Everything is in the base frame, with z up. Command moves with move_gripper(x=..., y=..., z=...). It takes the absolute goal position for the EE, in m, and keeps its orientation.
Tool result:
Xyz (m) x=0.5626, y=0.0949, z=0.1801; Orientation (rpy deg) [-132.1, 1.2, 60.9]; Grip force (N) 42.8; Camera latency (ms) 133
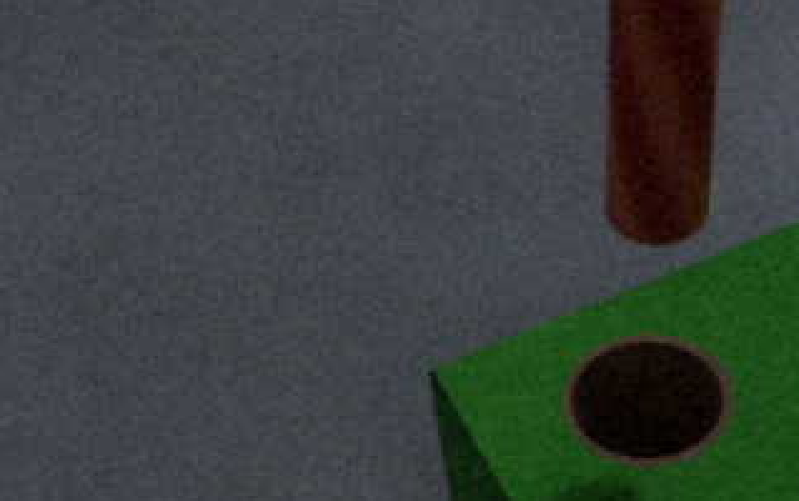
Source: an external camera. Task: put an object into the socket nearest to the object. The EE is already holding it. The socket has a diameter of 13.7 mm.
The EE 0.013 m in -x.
move_gripper(x=0.5496, y=0.0949, z=0.1801)
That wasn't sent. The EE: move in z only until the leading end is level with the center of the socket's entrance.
move_gripper(x=0.5626, y=0.0949, z=0.1586)
